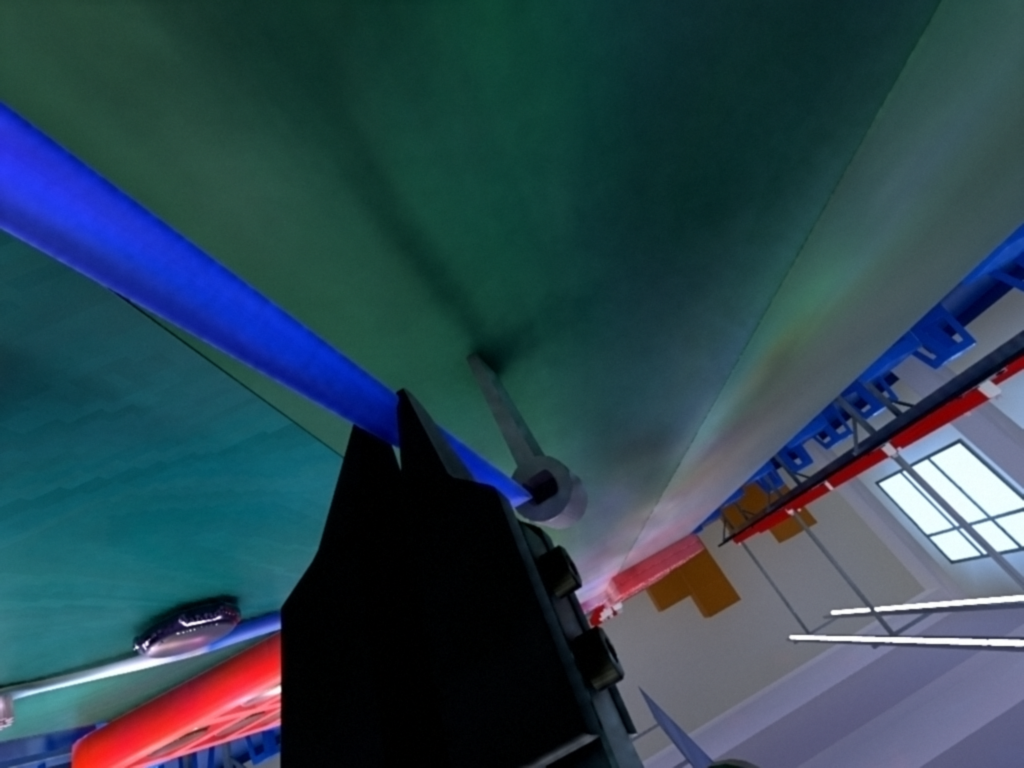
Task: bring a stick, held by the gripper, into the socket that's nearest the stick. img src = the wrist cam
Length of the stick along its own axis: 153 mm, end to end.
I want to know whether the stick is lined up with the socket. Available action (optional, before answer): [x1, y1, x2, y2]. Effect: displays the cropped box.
[470, 440, 600, 570]
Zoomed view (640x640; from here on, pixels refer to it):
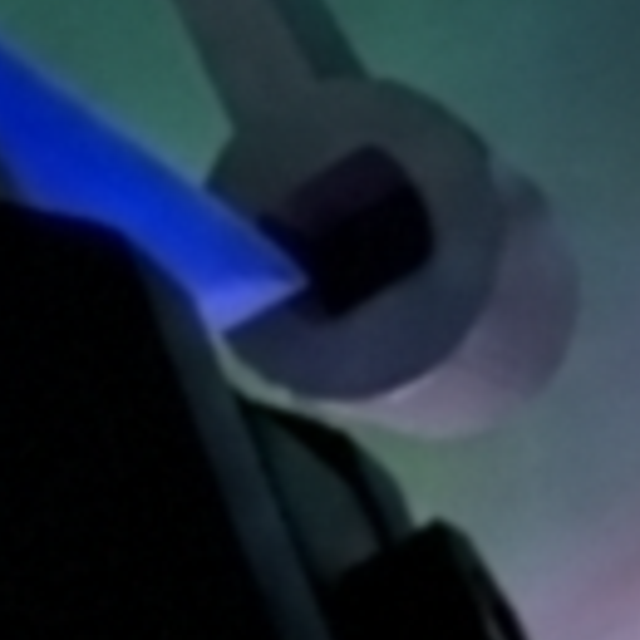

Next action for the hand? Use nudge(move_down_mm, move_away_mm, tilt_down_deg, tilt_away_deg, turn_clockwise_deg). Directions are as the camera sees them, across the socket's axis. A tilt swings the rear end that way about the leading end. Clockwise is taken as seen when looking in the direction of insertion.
nudge(-6.9, -2.7, 4, -1, 0)

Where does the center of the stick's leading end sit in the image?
(255, 307)

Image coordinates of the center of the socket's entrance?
(343, 234)

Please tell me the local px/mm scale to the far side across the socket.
14.0

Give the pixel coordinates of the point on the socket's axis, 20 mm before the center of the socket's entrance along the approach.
(248, 181)

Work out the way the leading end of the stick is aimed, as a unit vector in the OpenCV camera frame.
[0.33, 0.42, 0.85]

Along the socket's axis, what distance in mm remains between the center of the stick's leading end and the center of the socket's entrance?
2.4 mm

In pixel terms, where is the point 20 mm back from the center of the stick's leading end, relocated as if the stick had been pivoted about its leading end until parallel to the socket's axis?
(147, 262)

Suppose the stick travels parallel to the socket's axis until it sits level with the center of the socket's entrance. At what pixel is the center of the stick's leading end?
(267, 312)
